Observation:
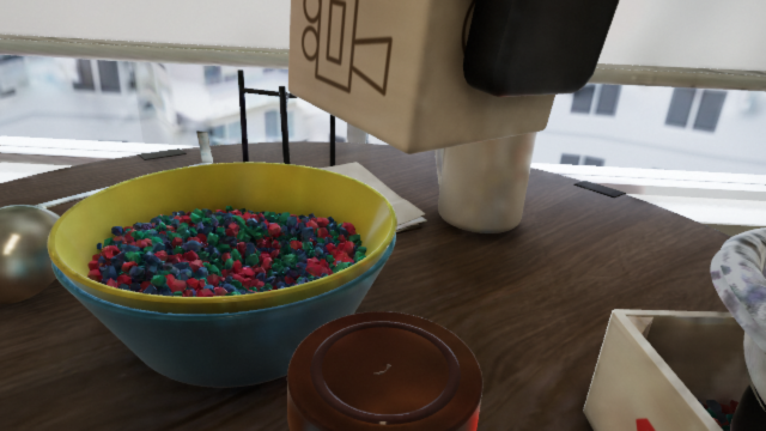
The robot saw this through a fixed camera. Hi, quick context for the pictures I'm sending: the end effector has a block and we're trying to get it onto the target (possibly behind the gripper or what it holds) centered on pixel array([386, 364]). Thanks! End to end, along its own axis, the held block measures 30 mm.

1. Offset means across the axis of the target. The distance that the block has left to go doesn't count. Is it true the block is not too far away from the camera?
Yes
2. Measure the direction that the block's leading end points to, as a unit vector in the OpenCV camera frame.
[-0.12, 0.88, 0.46]
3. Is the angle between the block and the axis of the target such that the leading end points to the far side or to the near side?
Far side
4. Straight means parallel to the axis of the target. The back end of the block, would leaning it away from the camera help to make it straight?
Yes
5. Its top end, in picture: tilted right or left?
right
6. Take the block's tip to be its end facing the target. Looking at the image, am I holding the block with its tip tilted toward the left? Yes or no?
Yes
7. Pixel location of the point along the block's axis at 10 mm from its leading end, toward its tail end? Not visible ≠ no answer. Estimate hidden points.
[425, 45]
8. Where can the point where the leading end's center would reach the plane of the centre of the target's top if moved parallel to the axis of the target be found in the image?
[391, 407]
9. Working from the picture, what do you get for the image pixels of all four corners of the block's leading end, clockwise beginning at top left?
[285, 93], [420, 85], [547, 132], [406, 158]
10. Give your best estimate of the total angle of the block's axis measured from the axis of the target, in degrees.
6
